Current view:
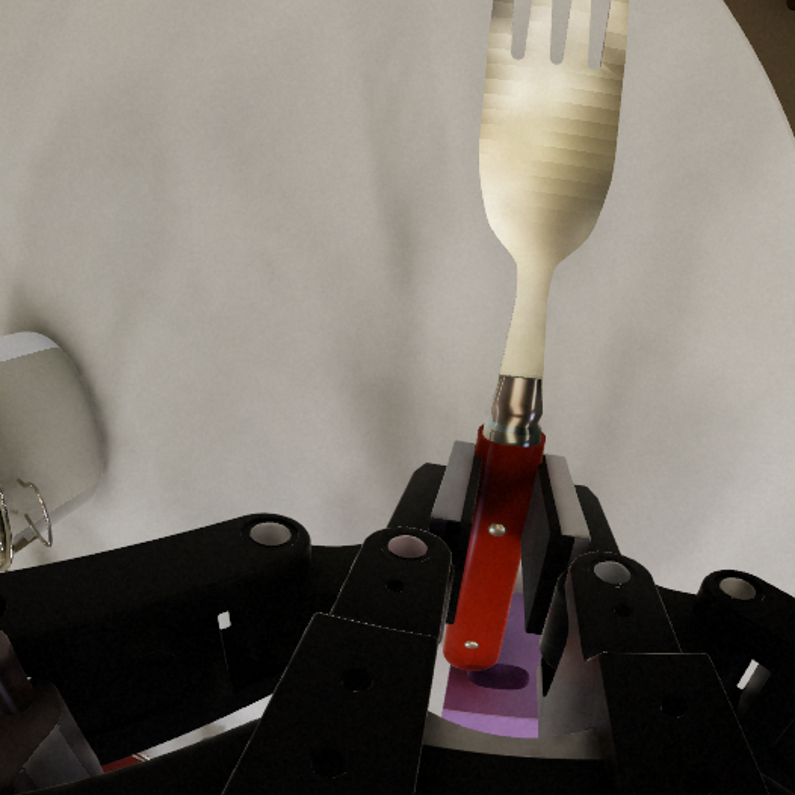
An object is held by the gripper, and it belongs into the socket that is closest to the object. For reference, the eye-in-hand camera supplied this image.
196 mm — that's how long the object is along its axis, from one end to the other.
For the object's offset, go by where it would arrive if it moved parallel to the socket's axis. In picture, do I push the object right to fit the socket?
Yes

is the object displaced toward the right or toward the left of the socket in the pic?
toward the left

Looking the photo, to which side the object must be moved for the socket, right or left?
Right

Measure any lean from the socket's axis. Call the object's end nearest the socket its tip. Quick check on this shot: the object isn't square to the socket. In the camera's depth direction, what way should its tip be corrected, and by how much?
Toward the camera, 10.6°

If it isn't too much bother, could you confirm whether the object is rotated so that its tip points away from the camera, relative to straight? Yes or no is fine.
Yes

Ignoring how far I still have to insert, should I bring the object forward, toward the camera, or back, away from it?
I should bring it forward.

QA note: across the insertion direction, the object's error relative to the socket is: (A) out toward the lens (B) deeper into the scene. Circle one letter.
B

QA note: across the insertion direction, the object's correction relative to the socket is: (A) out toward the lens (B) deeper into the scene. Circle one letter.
A
